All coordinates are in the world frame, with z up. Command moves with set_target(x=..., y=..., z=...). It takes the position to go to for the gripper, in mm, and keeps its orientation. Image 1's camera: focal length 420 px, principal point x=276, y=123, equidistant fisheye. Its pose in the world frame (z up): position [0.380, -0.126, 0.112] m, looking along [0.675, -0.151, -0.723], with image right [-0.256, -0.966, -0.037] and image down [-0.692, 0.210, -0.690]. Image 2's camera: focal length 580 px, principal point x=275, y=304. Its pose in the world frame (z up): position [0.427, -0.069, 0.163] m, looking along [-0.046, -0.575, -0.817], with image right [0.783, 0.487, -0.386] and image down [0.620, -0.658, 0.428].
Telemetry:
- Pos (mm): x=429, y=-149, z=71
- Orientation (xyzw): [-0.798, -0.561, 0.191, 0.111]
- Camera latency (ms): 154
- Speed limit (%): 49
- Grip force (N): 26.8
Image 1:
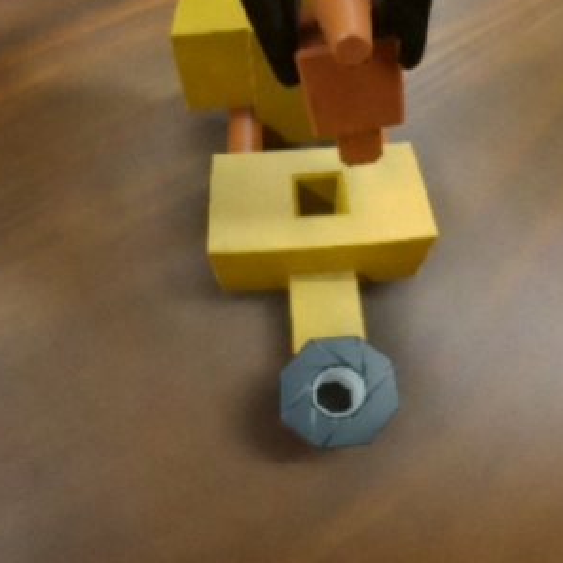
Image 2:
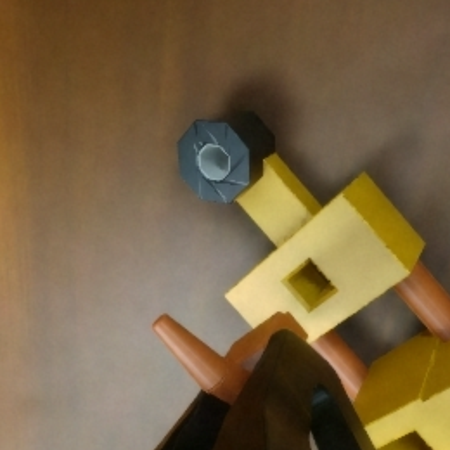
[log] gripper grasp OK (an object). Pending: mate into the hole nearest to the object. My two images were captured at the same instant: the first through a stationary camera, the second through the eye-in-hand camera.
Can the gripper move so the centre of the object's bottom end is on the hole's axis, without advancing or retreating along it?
set_target(x=427, y=-140, z=71)
